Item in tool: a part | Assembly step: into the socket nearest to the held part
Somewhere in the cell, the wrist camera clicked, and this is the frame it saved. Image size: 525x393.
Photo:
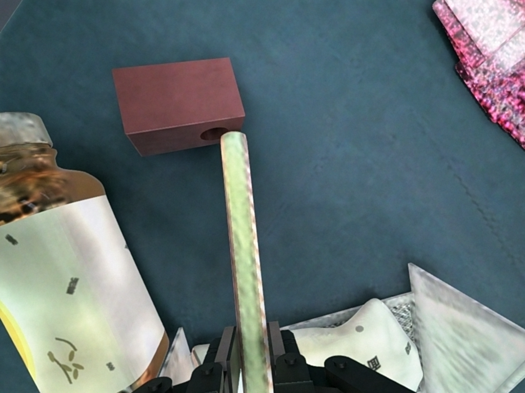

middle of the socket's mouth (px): (214, 134)
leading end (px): (233, 134)
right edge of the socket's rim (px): (229, 130)
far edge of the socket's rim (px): (216, 139)
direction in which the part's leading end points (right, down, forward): [-0.11, -0.99, 0.10]
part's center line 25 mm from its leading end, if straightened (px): (243, 174)
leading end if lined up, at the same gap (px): (216, 140)
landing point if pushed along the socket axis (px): (231, 128)
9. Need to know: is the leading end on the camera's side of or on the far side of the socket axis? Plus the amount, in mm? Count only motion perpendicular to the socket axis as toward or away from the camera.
2 mm to the camera's side
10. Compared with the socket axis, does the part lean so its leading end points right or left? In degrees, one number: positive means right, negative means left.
+8.9
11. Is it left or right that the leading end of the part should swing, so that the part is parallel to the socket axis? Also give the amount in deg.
8.9 degrees left
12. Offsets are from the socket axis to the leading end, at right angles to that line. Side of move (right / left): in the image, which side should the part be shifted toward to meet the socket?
Left
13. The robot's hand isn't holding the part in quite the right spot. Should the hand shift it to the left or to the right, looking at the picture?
It should shift it to the left.
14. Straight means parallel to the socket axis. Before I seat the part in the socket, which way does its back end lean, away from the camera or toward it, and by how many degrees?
Away from the camera, by 2.5 degrees.
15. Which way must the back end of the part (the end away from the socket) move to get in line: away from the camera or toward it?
Toward it
